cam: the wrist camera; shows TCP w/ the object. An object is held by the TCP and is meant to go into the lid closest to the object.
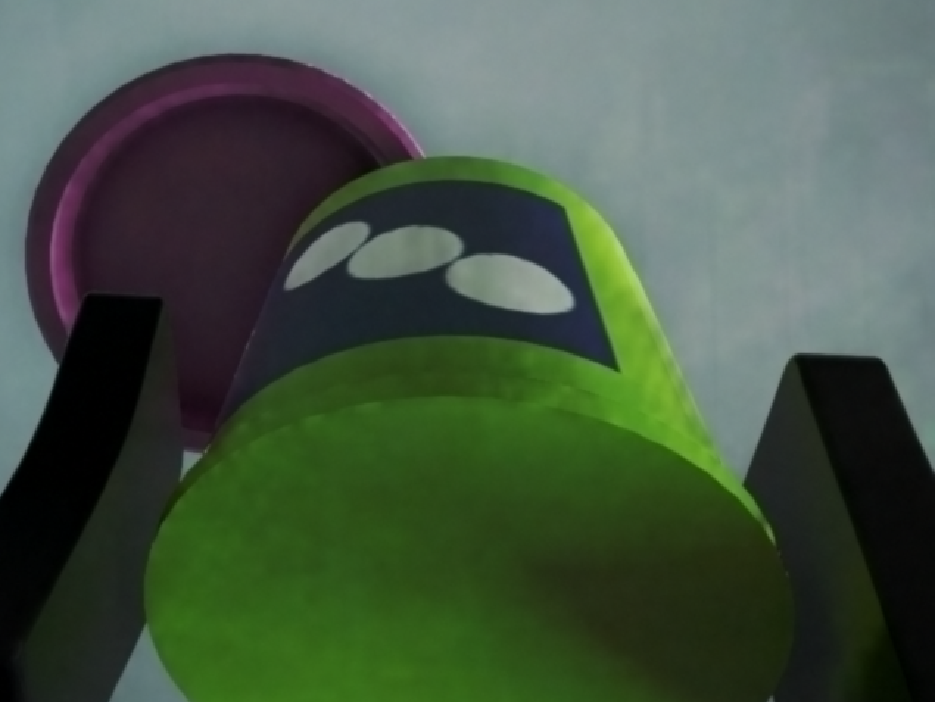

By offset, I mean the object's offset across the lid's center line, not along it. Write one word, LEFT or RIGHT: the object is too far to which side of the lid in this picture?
RIGHT

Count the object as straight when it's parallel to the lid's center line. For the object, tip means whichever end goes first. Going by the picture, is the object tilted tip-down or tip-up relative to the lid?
tip-up

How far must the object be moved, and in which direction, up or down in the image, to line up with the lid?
1.2 mm up

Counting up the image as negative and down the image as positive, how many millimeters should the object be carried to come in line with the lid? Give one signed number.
-1.2 mm

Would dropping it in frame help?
No
